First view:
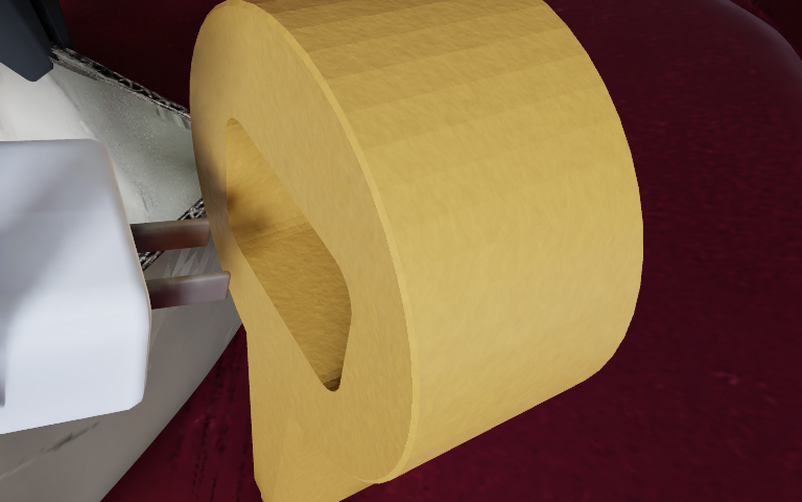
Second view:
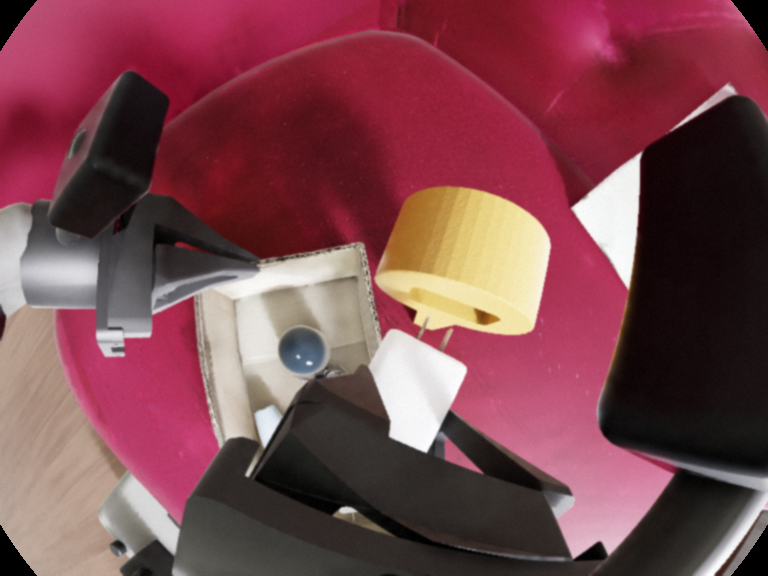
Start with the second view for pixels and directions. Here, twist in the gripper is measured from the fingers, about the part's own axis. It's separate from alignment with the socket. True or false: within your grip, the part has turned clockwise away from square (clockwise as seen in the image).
False

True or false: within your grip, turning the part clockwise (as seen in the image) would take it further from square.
False

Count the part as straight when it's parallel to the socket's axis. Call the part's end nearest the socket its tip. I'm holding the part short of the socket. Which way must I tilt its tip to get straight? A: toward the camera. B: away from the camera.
A

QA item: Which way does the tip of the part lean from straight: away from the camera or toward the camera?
The tip leans 9.2° away from the camera.

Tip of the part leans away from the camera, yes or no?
Yes

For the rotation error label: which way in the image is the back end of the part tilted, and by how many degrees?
Left, 6.8°

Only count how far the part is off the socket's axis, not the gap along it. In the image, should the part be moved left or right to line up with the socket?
Right

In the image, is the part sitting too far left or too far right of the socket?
Left
